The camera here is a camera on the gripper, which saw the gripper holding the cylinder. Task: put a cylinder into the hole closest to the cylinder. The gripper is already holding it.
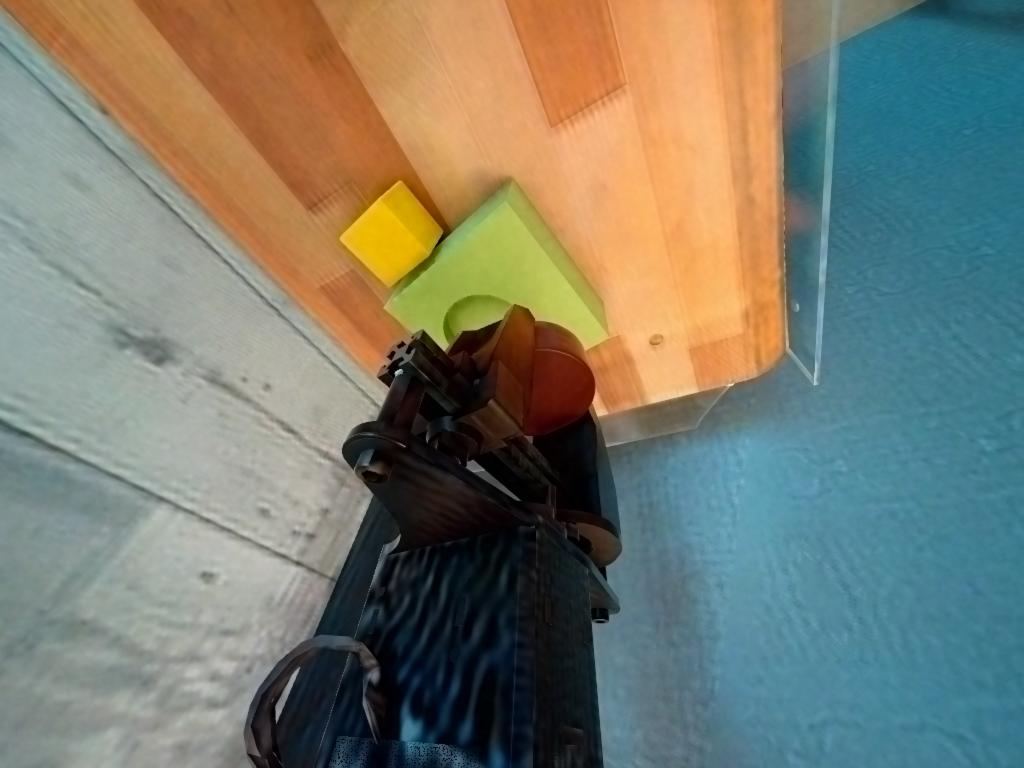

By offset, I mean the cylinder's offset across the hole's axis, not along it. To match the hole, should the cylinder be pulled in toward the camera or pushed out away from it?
Pushed out
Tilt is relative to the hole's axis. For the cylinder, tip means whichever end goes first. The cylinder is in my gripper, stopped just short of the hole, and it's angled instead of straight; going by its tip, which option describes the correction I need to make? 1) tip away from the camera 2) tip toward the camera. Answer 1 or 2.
2
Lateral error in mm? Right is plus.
21.5 mm
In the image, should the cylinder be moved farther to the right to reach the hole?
No
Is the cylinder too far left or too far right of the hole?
right
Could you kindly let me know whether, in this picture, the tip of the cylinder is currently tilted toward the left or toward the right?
The tip is tilted toward the left.
